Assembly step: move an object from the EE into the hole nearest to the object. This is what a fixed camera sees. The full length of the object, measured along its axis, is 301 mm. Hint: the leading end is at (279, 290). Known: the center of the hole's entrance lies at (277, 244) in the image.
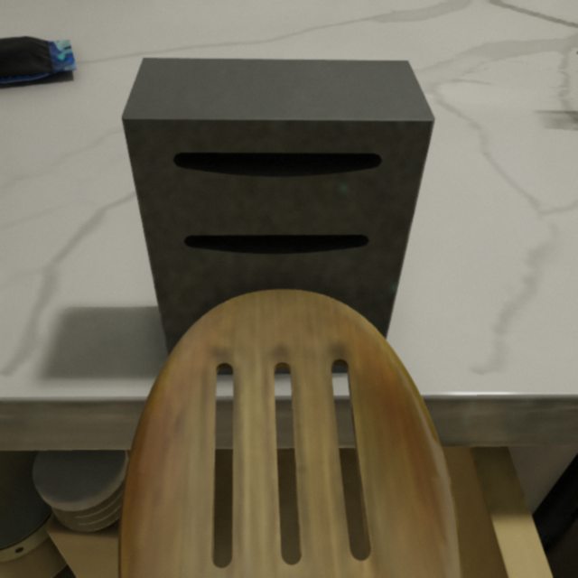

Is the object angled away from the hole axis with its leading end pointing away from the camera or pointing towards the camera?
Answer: Towards
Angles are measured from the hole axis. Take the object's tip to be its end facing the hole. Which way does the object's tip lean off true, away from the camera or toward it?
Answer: Toward
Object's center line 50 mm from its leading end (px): (290, 514)
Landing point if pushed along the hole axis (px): (278, 245)
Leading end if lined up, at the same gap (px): (278, 289)
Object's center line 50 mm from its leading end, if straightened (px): (286, 494)
